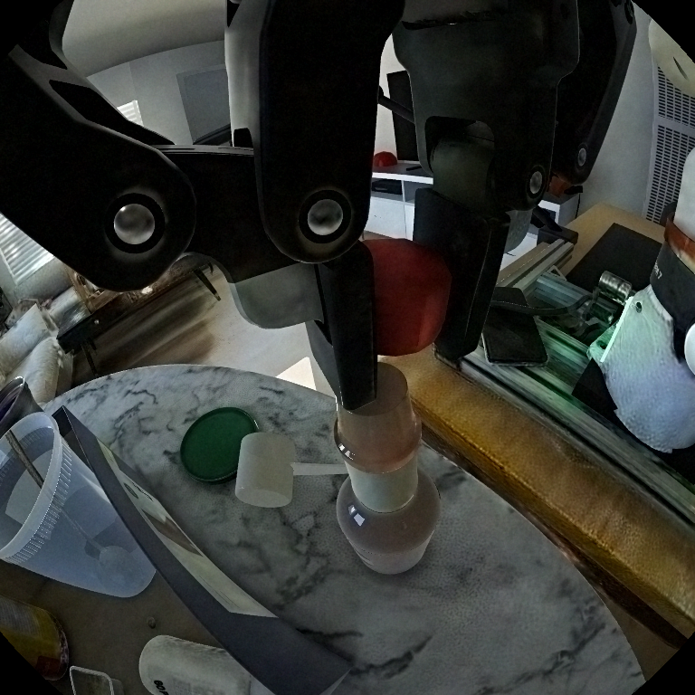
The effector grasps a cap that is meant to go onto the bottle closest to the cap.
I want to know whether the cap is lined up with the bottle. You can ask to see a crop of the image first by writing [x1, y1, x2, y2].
[310, 200, 540, 430]
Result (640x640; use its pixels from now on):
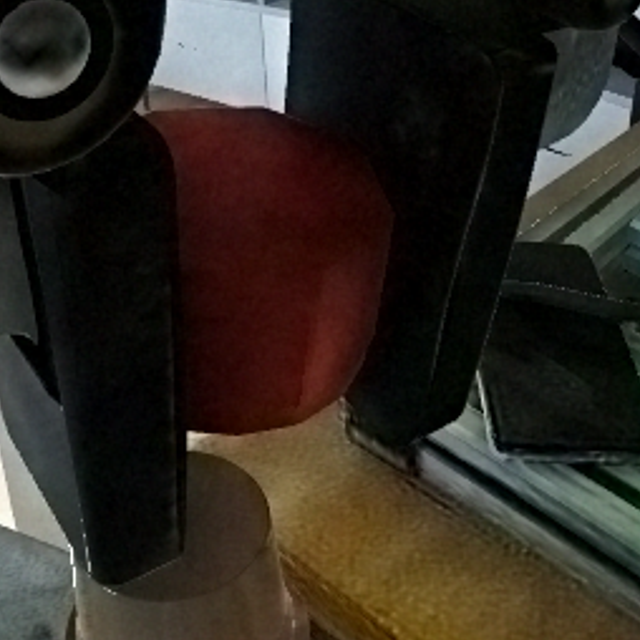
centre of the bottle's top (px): [168, 519]
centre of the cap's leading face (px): [221, 326]
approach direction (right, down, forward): [0.15, 0.75, 0.65]
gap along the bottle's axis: 15.0 mm
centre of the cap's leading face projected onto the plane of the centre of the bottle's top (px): [230, 454]
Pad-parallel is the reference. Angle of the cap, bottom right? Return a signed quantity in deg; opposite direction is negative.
0
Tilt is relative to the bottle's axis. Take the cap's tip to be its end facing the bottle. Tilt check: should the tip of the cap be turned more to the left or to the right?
right
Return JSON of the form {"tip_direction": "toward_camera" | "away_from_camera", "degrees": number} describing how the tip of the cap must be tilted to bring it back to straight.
{"tip_direction": "toward_camera", "degrees": 5}
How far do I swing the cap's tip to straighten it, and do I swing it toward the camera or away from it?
5°, toward the camera
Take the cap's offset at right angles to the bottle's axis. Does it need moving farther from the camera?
No.
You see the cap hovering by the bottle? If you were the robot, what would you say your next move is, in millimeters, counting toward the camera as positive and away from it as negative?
+7.3 mm
